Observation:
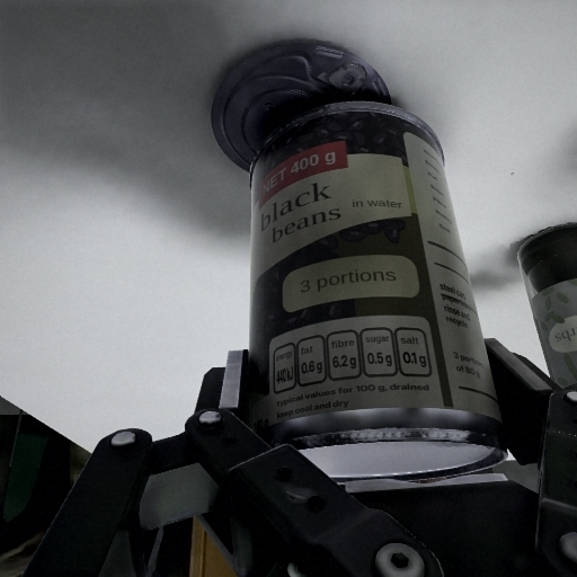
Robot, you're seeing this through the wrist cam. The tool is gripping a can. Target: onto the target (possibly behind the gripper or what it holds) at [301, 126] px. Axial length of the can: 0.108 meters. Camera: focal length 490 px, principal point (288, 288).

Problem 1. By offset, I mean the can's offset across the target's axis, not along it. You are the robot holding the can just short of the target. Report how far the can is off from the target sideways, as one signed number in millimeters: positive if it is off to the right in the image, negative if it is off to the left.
+15.2 mm
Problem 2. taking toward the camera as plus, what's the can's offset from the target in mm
-17.2 mm
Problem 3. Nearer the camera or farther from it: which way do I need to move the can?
Nearer the camera.
